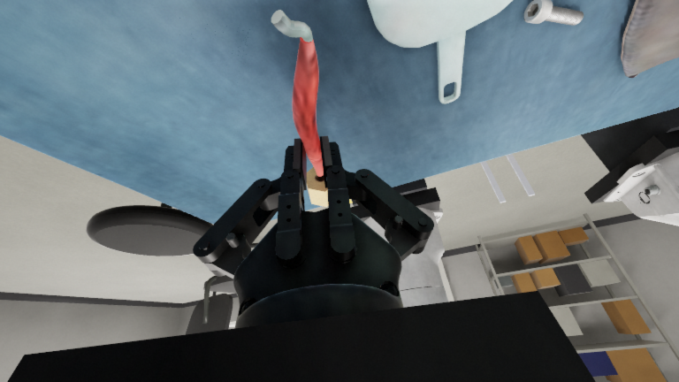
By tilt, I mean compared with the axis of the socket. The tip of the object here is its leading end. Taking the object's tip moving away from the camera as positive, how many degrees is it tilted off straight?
16°

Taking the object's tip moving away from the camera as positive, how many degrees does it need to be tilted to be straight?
-16°

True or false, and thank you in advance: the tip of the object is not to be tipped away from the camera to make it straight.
True
